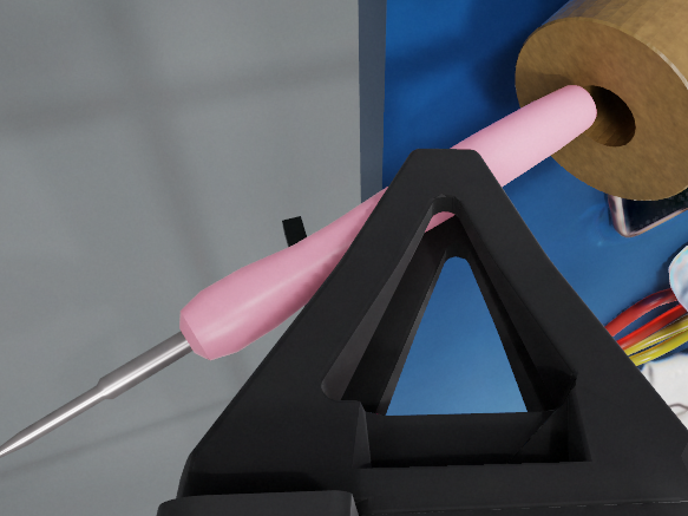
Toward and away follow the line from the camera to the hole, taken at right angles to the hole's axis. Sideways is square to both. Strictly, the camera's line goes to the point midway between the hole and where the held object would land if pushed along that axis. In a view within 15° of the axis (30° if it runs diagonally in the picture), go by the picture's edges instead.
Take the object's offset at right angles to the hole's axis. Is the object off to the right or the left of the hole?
It's off to the left.
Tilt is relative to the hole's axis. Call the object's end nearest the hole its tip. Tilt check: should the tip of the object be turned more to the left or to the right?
left
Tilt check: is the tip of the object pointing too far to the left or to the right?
right
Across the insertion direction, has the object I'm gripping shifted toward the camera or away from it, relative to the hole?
It has shifted toward the camera.
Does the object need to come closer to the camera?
No.
